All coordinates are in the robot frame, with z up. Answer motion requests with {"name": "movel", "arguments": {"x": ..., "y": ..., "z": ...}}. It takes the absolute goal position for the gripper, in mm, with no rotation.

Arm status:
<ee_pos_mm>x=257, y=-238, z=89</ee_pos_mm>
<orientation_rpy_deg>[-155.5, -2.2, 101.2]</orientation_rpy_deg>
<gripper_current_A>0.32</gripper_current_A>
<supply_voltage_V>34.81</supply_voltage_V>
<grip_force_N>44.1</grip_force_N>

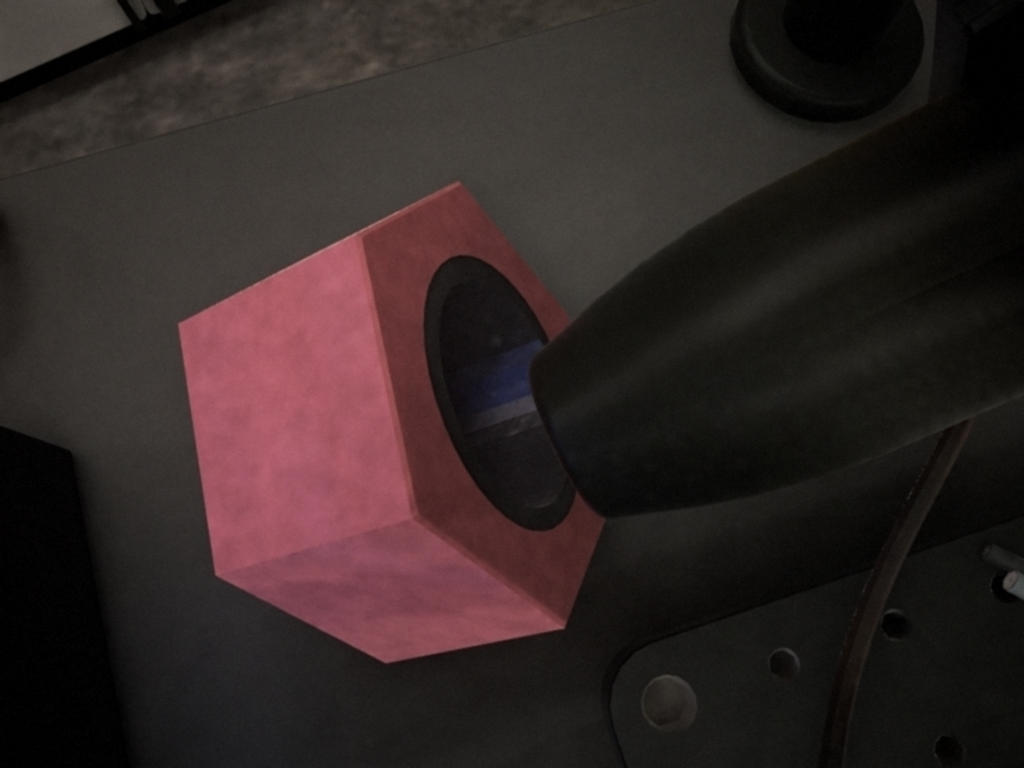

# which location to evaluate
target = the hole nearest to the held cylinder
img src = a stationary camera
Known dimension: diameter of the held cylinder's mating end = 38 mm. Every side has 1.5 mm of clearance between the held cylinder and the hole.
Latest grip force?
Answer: 44.1 N
